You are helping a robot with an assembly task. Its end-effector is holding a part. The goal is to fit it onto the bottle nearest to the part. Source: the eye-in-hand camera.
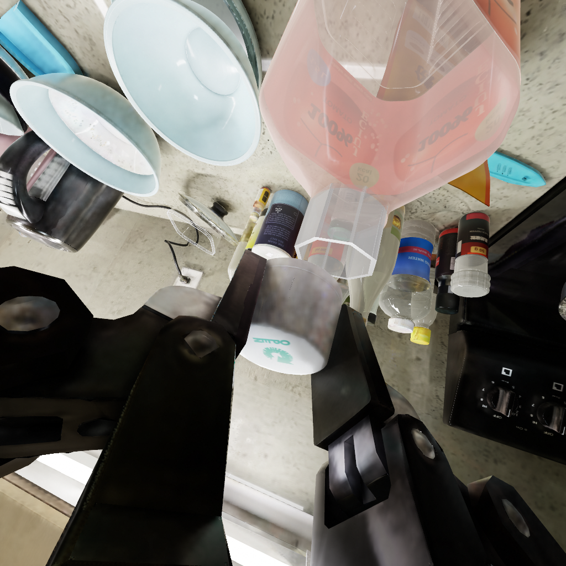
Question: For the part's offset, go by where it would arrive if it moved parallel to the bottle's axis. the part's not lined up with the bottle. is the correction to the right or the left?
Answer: to the right
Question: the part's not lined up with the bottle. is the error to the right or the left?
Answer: to the left
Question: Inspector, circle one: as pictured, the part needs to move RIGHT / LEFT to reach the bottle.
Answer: Right
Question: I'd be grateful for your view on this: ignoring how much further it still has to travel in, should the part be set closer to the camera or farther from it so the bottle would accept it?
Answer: closer
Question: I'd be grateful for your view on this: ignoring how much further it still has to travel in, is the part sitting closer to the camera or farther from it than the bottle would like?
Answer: farther
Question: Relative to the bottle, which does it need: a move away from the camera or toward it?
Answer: toward
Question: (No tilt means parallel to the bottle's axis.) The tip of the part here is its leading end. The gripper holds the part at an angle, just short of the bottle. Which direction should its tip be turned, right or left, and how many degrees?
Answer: Right, 2 degrees
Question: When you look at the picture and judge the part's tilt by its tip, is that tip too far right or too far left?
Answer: The tip is too far left.
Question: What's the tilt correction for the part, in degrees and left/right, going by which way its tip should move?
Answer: 2° right
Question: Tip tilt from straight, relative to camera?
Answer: 21° away from the camera.
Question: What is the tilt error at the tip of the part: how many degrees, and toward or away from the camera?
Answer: 21° away from the camera
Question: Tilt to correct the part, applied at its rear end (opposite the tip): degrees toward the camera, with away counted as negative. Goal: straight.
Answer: -21°
